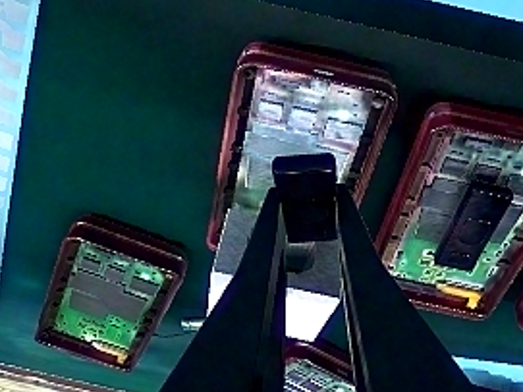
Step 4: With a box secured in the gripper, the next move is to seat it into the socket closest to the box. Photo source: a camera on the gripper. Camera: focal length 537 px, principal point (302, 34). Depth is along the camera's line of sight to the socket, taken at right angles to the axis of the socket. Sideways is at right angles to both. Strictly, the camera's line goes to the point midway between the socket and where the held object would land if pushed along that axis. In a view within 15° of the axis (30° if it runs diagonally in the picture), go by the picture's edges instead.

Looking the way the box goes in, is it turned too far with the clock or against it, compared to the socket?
Against it
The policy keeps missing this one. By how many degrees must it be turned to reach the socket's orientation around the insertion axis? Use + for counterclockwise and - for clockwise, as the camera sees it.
-12°
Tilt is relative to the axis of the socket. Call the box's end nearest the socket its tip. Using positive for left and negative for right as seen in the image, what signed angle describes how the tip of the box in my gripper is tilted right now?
-12°
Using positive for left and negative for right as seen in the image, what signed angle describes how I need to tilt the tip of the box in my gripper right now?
12°
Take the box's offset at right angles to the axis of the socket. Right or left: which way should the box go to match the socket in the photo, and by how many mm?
Left, 7.4 mm
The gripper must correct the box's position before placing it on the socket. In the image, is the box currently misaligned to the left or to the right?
To the right
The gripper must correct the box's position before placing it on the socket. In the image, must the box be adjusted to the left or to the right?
To the left
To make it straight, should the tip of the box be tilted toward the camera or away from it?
The tip should be tilted 5° toward the camera.
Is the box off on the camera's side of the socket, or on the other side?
the other side
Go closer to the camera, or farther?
Closer.
